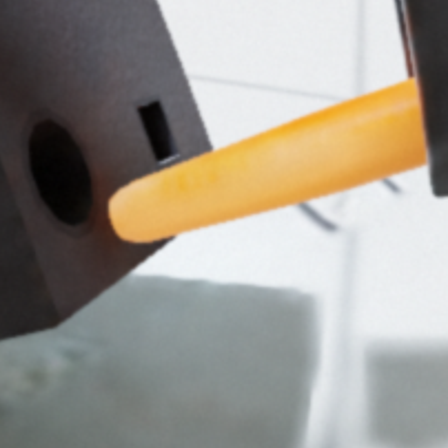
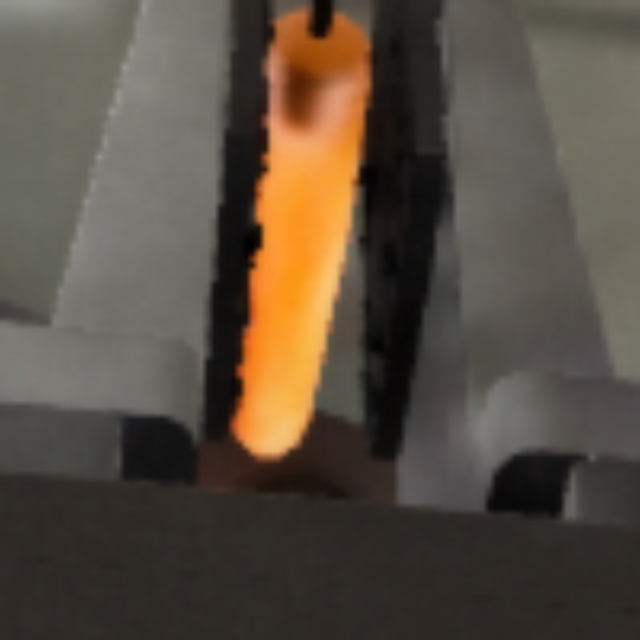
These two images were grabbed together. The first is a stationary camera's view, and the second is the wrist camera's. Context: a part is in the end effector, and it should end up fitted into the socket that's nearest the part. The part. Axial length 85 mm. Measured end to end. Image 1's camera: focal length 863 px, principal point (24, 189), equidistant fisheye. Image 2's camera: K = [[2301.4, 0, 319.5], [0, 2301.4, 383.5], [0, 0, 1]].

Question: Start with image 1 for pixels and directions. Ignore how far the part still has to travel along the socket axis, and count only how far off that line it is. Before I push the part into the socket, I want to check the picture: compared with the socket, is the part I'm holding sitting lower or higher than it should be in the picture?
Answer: lower

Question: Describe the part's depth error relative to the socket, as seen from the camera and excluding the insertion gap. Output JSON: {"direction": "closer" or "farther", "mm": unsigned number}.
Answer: {"direction": "farther", "mm": 6.6}

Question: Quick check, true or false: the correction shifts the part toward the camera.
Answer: True

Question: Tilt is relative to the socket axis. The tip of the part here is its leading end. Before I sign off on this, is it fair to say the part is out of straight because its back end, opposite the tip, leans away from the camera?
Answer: Yes

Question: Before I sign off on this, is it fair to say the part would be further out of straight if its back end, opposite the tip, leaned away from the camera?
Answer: Yes

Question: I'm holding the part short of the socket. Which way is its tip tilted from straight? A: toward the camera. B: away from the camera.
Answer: A
